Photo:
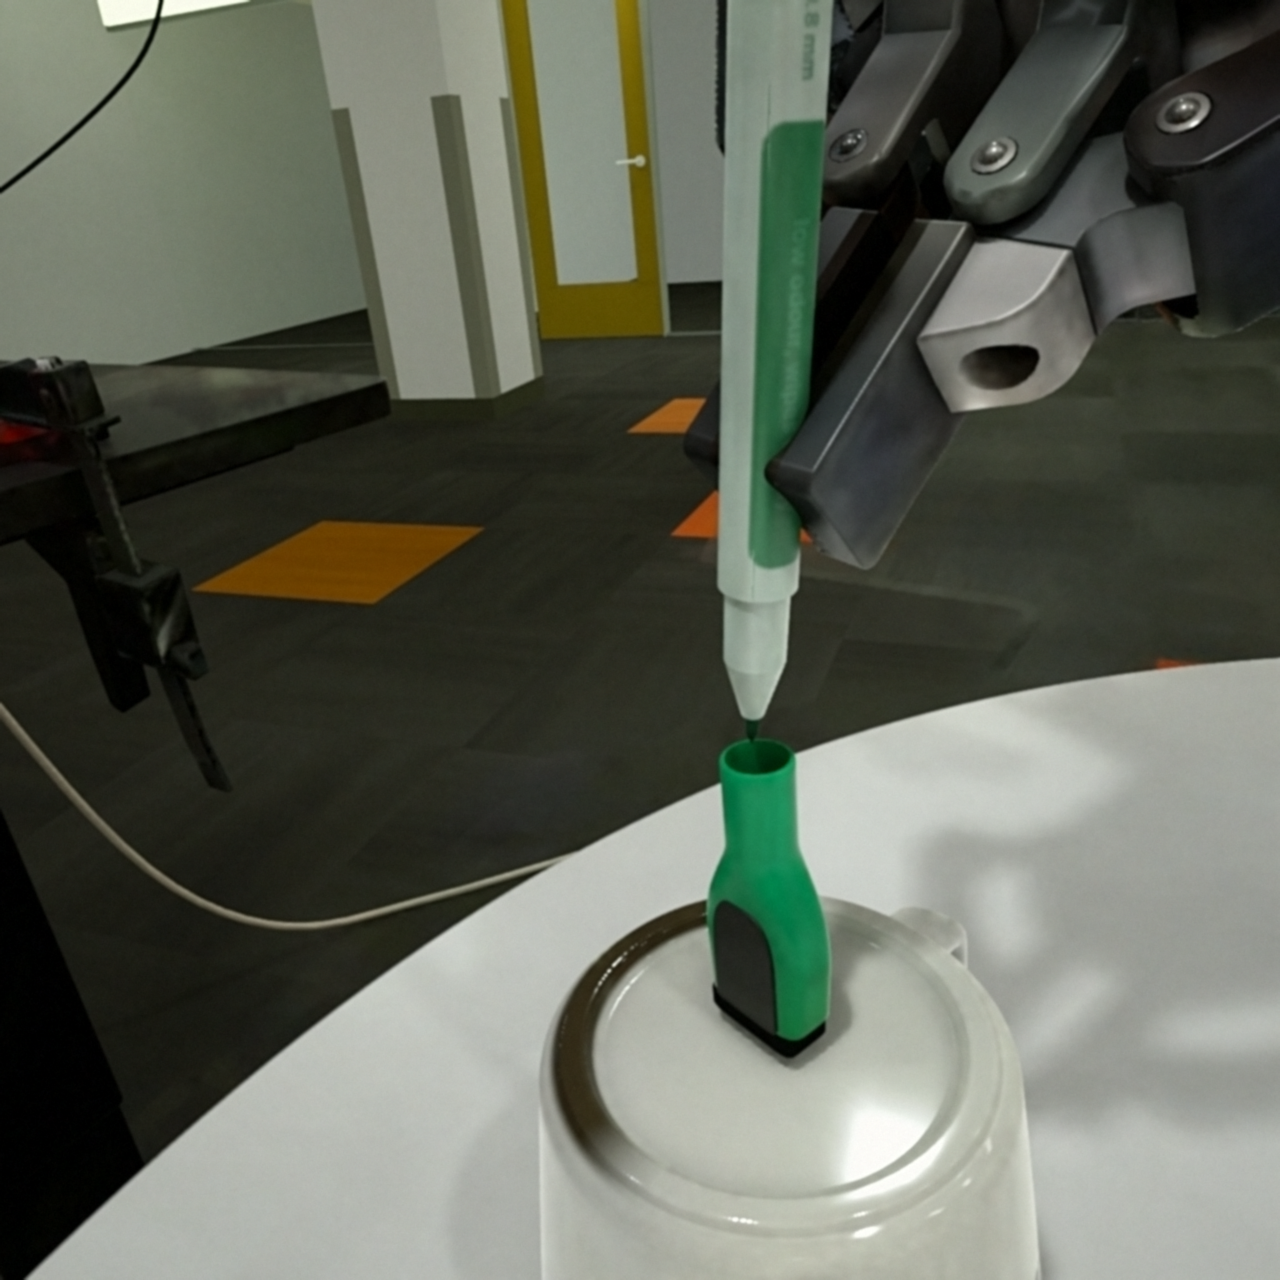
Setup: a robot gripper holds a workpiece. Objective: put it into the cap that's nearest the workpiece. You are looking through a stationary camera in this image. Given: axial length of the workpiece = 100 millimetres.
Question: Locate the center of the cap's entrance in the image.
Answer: (757, 757)

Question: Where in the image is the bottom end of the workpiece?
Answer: (751, 743)

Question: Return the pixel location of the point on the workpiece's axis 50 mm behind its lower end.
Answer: (764, 393)

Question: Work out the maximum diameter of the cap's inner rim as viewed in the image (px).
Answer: 66 px

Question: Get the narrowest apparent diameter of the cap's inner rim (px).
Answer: 34 px

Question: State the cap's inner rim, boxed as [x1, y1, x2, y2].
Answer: [724, 740, 790, 774]

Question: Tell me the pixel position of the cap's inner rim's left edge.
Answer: (723, 758)

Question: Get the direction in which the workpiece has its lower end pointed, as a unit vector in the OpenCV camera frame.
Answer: [0.02, 0.87, 0.49]

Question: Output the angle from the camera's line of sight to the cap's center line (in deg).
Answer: 59°

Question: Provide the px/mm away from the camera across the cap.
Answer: 3.7

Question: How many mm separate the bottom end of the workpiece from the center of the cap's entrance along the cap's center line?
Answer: 1.9 mm

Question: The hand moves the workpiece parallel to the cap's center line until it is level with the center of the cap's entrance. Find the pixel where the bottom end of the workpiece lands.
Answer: (751, 755)

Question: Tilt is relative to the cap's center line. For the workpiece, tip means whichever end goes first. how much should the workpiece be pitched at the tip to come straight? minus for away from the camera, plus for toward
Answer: +5°

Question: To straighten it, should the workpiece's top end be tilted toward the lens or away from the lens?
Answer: Away from the lens, 5 degrees.

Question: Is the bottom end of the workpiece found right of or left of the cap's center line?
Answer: left

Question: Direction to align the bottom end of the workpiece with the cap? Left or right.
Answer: right

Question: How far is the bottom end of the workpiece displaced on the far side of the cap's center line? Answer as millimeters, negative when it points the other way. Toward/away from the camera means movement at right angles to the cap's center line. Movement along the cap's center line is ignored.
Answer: 0.5

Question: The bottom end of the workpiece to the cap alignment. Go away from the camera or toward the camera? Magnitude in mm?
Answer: toward, 0.5 mm

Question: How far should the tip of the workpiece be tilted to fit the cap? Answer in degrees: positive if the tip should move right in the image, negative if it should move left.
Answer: +4°

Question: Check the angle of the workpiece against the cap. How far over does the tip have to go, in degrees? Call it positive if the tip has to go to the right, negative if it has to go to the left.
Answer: +4°
